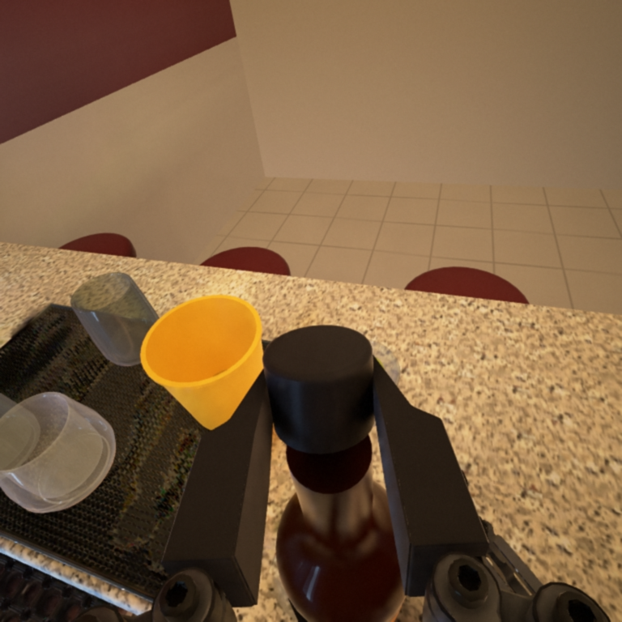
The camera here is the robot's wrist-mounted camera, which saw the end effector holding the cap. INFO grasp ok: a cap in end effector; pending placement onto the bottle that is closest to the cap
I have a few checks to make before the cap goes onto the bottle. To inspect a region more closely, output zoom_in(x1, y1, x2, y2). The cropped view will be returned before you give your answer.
zoom_in(210, 290, 440, 520)
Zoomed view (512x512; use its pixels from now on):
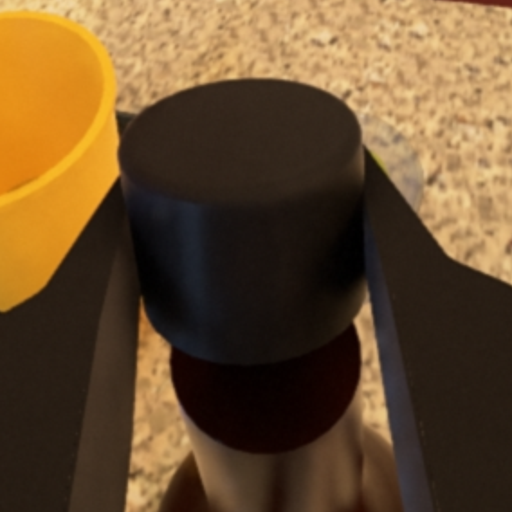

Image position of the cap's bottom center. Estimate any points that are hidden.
[253, 280]

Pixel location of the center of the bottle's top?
[264, 349]

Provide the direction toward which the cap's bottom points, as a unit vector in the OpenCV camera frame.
[0.10, 0.92, 0.39]

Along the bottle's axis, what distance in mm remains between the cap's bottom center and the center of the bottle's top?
12.6 mm

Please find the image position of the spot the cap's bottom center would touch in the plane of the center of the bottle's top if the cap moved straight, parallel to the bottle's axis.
[260, 323]

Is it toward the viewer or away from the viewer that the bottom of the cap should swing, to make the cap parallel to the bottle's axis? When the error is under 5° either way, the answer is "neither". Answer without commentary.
Away

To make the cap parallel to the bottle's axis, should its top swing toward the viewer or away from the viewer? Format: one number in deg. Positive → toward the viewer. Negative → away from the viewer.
21

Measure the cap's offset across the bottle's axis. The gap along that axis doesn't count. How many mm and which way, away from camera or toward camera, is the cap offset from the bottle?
4.1 mm away from the camera.

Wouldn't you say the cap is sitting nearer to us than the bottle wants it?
No

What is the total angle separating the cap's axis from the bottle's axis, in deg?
22°
